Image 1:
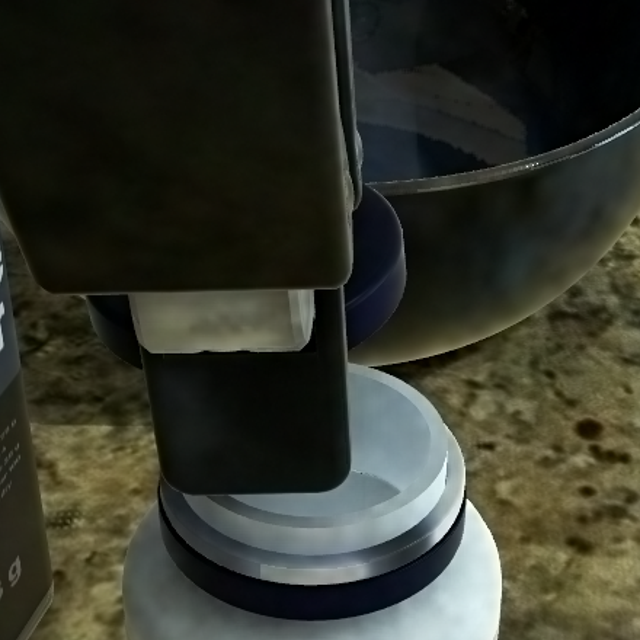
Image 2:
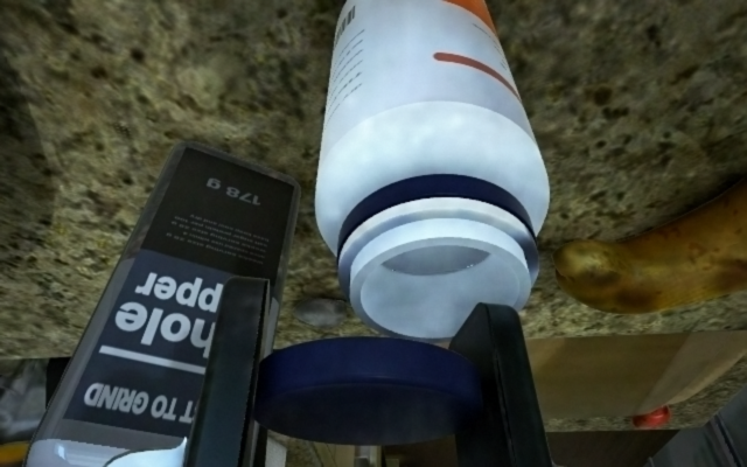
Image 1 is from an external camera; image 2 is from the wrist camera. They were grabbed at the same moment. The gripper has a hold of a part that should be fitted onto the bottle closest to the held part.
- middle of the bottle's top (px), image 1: [313, 438]
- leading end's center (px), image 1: [248, 287]
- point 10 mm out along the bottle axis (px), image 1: [312, 372]
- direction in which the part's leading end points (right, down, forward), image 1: [0.07, 0.73, 0.68]
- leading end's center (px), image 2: [366, 381]
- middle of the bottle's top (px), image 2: [439, 297]
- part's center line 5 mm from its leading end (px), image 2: [366, 410]
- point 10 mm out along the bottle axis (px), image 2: [444, 345]
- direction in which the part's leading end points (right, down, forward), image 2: [0.00, -0.81, 0.59]
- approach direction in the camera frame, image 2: [0.01, -0.73, 0.68]
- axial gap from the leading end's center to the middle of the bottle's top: 14 mm
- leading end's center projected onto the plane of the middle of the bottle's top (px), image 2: [367, 314]
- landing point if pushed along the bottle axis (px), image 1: [252, 378]
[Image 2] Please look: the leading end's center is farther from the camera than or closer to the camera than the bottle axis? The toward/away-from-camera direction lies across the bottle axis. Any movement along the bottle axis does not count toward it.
farther
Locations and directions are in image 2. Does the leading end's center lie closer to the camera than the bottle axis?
no
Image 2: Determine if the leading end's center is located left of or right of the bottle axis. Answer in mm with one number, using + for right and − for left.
-14
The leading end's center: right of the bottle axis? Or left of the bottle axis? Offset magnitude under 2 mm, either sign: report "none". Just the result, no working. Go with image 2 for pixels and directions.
left
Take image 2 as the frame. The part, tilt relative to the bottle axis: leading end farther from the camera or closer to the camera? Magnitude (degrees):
7° closer
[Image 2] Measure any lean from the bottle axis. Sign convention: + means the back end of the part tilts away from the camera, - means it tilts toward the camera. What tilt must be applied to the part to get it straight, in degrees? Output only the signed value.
-7
